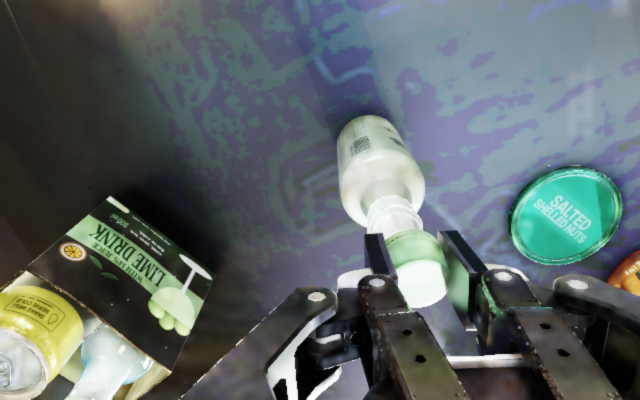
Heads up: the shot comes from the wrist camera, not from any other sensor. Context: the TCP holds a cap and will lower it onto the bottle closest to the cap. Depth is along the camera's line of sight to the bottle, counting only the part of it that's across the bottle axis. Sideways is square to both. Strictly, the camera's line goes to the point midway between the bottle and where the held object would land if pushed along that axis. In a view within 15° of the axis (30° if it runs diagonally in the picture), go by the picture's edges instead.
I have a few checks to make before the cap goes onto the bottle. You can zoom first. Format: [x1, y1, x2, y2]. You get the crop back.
[360, 190, 490, 320]
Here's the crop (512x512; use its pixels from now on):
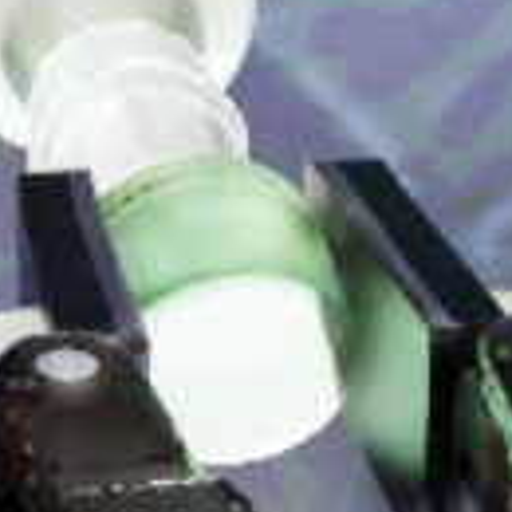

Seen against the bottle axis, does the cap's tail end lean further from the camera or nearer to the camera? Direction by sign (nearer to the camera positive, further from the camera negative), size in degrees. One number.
-6

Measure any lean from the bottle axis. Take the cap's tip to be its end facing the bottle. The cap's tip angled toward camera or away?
toward

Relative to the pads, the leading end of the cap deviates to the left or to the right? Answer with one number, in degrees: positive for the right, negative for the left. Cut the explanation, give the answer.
0
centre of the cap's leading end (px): (194, 252)
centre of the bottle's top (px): (162, 239)
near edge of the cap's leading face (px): (164, 158)
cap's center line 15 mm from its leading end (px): (223, 347)
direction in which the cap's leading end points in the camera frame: [0.00, -0.50, 0.87]
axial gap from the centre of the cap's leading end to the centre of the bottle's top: 3.9 mm
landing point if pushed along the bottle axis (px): (188, 233)
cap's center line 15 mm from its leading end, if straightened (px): (222, 332)
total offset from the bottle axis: 2.8 mm
